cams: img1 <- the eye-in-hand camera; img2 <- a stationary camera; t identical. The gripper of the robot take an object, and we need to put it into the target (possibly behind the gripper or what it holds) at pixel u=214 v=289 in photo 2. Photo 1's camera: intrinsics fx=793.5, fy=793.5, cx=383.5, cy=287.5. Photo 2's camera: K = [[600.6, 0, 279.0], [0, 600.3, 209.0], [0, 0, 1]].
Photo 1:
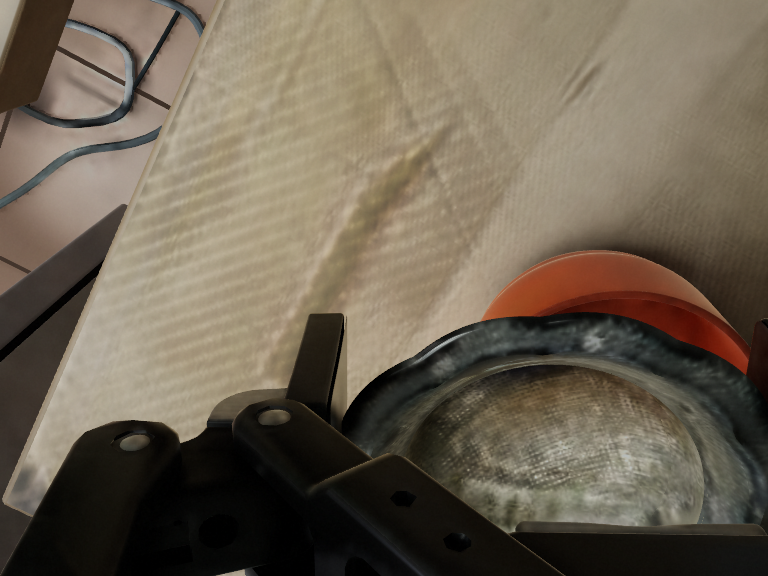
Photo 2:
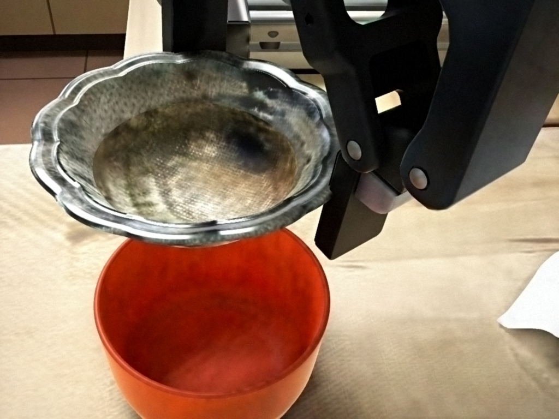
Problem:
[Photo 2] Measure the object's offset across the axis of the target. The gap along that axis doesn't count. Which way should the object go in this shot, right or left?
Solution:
It should go right.
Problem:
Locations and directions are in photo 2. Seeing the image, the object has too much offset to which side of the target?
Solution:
The left
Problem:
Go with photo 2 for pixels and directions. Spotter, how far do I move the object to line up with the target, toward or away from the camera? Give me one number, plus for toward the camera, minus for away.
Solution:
+20 mm
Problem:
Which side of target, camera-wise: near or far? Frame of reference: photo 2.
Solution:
Far.
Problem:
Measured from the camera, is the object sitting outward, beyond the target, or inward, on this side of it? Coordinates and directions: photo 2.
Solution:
Outward
